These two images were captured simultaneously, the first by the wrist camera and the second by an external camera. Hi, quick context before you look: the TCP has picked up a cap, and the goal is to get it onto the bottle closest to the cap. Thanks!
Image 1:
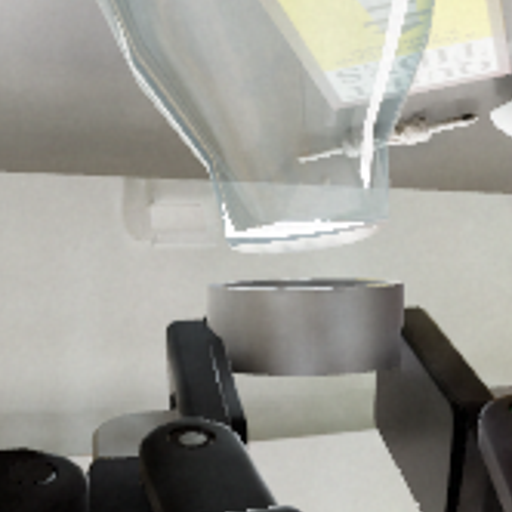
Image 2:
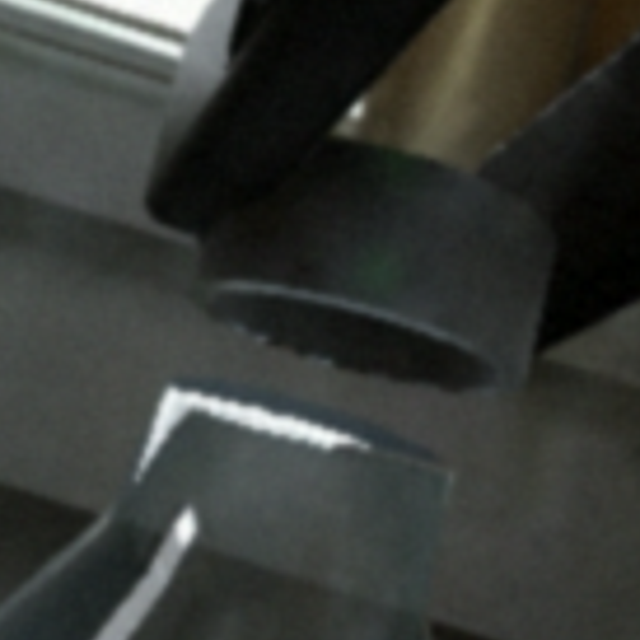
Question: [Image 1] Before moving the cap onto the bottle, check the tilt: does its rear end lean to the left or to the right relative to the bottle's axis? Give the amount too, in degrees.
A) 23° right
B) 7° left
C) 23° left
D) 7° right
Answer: B
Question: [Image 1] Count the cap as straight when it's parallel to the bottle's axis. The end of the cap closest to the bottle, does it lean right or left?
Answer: It leans right.
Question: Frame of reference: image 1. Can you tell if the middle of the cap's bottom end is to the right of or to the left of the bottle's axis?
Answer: left
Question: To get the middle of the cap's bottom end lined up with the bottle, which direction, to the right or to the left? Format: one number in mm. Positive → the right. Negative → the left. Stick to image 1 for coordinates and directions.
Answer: 1.6
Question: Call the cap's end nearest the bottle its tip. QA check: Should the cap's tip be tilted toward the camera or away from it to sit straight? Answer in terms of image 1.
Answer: The tip should be tilted 14° away from the camera.
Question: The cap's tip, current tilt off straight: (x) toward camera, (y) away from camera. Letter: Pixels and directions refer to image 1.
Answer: x
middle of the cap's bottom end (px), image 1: [305, 283]
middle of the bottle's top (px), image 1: [308, 232]
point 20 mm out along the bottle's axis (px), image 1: [326, 363]
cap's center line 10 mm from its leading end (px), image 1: [305, 349]
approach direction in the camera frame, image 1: [-0.09, -0.96, 0.27]
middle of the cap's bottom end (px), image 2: [353, 343]
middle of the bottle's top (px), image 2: [311, 425]
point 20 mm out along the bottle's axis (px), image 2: [384, 199]
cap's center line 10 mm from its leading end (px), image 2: [383, 235]
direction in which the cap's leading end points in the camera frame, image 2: [-0.26, 0.94, -0.22]
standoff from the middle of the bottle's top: 7.6 mm
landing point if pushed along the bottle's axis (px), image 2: [326, 427]
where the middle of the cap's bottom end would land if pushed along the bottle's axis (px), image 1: [298, 234]
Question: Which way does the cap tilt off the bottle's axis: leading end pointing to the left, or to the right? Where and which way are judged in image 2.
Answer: right
